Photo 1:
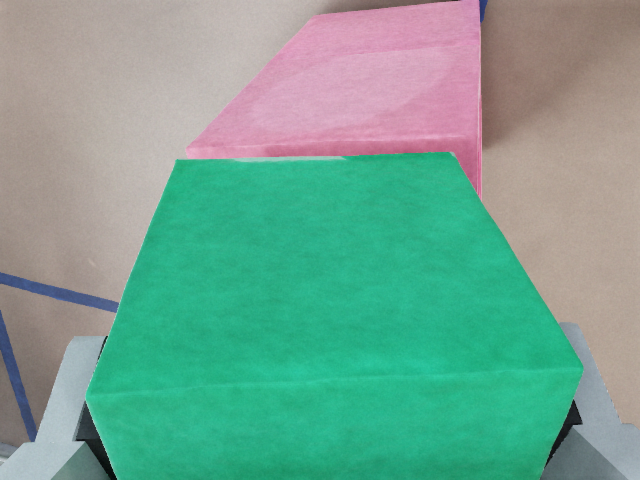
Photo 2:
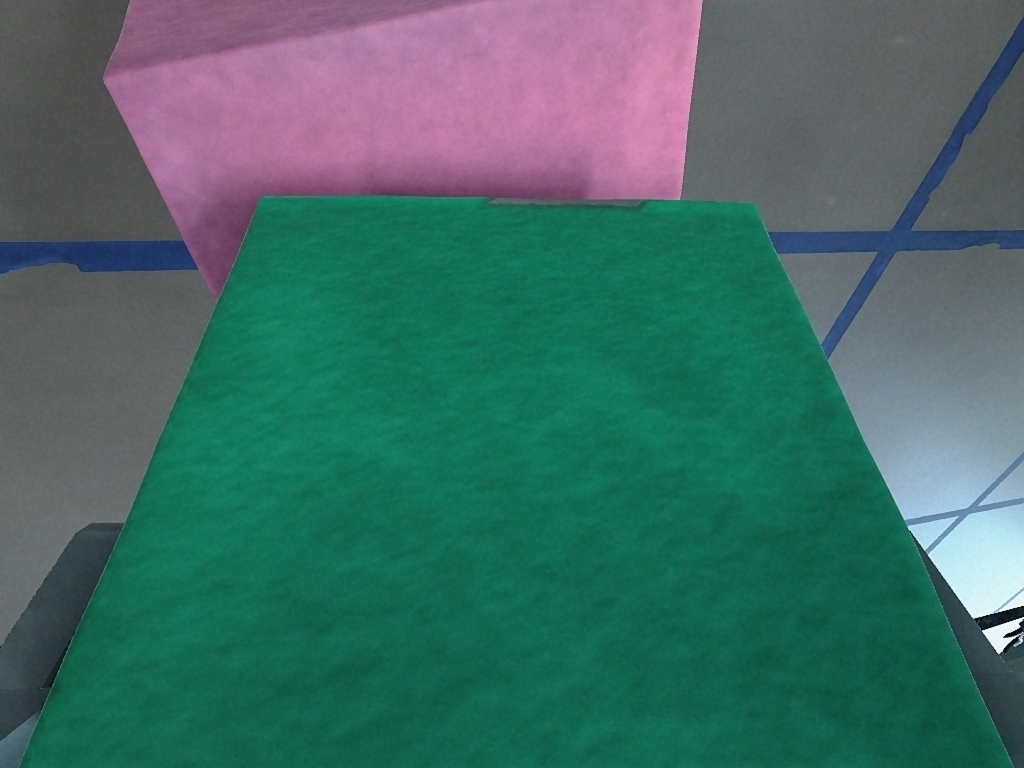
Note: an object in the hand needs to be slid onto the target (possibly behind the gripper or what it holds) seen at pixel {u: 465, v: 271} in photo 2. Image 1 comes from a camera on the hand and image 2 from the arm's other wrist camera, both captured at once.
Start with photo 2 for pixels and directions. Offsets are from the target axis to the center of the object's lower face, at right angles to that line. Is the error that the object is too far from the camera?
Yes
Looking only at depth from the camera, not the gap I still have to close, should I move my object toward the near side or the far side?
Toward the near side.
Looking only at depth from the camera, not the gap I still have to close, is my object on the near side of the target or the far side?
It's on the far side.
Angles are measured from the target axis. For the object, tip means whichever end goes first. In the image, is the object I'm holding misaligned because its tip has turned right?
Yes
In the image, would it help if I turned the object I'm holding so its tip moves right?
No
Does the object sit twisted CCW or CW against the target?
It sits twisted 7.3° CW.
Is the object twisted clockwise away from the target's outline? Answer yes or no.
Yes
